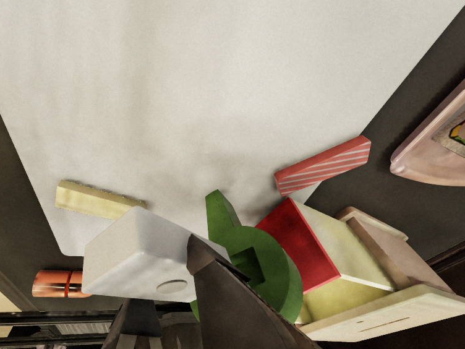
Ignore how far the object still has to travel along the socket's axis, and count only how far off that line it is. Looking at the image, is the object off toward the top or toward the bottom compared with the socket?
It's off toward the bottom of the image.
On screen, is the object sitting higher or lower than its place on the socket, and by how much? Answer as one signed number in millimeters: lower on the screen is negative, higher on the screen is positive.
-8.9 mm
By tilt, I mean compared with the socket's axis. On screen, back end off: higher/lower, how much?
Lower, 8°
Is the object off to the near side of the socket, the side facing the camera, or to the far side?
far
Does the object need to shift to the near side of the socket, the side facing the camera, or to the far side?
near
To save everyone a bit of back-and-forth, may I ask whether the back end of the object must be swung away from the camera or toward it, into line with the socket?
Away
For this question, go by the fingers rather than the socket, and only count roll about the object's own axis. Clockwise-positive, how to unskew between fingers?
-10°
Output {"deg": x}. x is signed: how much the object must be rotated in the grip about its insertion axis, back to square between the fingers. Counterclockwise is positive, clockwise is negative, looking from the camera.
{"deg": 10}
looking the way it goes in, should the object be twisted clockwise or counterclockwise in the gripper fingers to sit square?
counterclockwise
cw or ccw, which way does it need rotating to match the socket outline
cw
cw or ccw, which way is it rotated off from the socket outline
ccw
